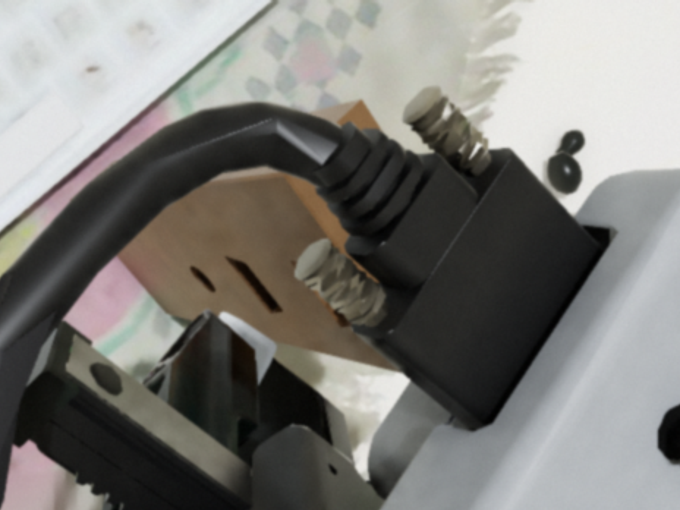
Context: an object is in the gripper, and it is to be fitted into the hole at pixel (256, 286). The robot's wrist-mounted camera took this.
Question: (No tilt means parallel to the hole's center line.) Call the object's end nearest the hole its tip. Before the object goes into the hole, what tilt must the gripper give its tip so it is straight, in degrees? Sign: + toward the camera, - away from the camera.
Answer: +3.1°
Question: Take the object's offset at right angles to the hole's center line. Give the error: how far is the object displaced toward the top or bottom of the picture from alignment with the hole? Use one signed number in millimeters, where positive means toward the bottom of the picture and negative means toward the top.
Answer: +7 mm
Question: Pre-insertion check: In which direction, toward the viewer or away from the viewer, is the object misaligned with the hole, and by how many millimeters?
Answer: Toward the viewer, 13 mm
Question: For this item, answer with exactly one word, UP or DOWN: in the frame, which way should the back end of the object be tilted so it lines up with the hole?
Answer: UP
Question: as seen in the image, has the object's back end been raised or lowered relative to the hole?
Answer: it's been lowered.
